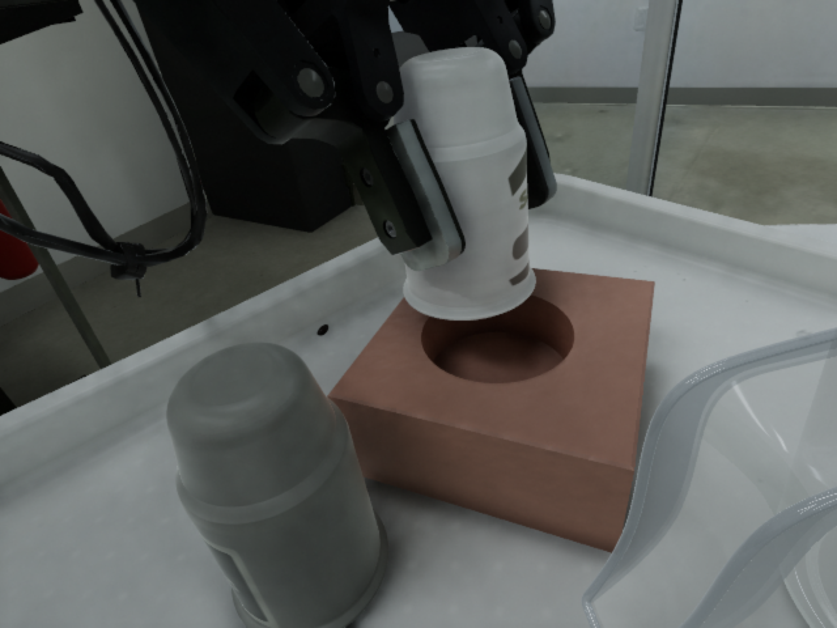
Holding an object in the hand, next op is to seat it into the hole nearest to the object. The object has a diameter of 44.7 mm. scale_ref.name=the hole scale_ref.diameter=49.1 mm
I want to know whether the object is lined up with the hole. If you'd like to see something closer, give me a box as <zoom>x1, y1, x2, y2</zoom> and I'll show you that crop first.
<zoom>260, 0, 740, 480</zoom>
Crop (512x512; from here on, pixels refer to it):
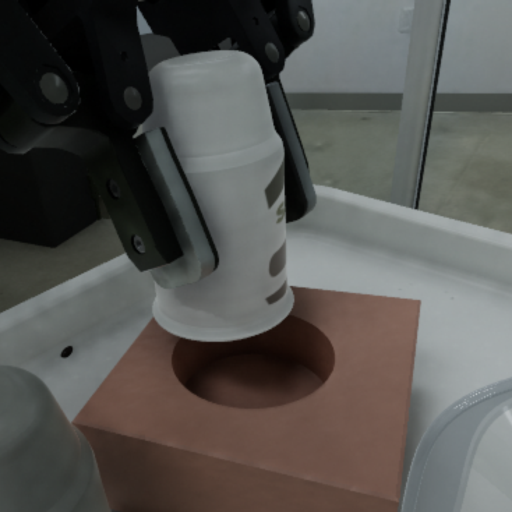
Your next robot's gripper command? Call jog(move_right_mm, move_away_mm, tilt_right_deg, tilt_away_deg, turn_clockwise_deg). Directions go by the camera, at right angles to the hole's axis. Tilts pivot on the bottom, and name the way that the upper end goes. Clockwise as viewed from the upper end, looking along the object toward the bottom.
jog(8.2, -14.4, 1, -1, 0)
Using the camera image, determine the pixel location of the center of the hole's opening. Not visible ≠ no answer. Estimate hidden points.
(251, 353)
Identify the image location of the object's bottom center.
(222, 306)
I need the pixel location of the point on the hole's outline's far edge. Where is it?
(247, 310)
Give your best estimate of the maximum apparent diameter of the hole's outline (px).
163 px
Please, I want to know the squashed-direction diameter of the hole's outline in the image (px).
98 px
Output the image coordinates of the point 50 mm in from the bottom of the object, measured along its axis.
(208, 148)
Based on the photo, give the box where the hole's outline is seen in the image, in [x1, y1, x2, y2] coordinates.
[172, 310, 334, 408]
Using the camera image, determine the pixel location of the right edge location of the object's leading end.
(292, 301)
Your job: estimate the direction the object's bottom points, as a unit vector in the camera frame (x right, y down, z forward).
[0.13, 0.83, 0.55]
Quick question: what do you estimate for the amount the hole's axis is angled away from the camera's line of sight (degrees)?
53°
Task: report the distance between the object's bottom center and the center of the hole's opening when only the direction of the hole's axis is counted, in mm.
8.5 mm
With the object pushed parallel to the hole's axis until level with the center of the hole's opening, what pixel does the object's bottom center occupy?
(223, 328)
